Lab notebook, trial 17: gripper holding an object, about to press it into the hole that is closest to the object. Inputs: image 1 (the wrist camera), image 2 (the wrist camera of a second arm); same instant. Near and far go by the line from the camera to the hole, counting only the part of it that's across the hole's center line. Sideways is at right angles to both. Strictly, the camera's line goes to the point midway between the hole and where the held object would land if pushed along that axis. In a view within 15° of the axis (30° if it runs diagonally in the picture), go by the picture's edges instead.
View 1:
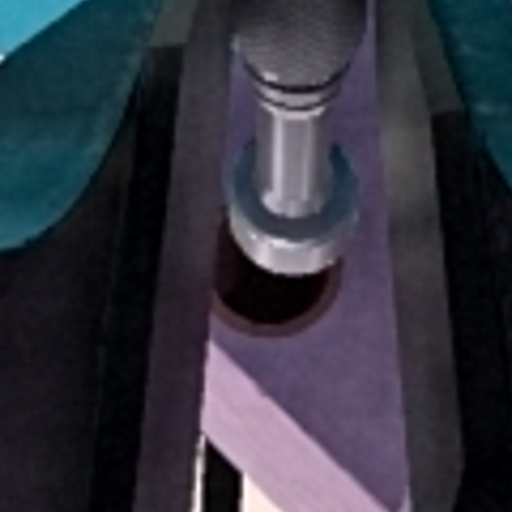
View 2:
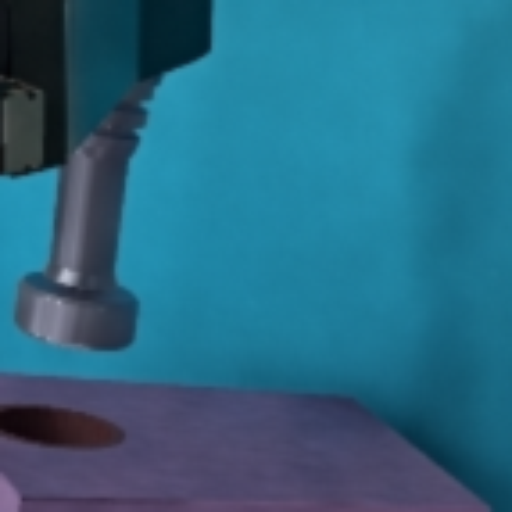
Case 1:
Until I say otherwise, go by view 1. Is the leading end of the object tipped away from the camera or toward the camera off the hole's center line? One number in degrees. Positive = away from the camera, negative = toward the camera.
0
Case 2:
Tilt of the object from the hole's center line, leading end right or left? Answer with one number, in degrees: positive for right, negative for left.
0
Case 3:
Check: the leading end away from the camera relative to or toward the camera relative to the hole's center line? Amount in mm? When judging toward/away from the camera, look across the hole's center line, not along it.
Toward, 2 mm
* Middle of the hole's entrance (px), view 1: (268, 261)
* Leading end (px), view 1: (292, 214)
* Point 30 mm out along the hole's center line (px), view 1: (268, 151)
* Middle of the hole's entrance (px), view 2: (52, 426)
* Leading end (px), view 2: (74, 335)
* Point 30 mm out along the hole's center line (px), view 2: (70, 257)
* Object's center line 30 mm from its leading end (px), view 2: (94, 158)
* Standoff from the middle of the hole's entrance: 18 mm
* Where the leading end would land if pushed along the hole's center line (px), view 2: (63, 434)
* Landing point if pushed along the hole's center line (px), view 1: (291, 276)
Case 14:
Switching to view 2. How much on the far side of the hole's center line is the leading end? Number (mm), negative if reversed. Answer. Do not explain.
-4
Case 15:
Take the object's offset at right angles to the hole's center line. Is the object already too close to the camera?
Yes
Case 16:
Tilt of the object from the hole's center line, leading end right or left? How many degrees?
0°
